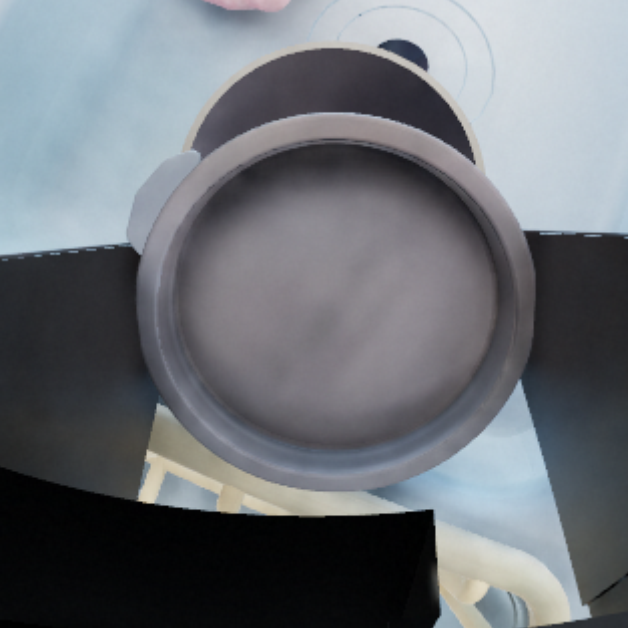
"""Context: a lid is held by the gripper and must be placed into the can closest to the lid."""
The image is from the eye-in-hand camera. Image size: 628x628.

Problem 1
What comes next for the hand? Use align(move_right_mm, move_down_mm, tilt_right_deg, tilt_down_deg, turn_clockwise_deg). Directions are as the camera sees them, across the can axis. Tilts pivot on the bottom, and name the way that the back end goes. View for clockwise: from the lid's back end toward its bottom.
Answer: align(-1.0, -25.2, 0, -22, 0)
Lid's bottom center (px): (335, 307)
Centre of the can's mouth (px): (331, 181)
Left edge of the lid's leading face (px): (171, 307)
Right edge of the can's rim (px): (478, 185)
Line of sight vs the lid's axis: 19°
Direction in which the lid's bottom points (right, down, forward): [-0.08, -0.34, 0.94]

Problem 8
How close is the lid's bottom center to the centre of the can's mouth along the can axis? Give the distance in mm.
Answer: Unclear from nearly end-on: about 5 to 18 mm. A look from the side would settle it.
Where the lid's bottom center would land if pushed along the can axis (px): (335, 310)
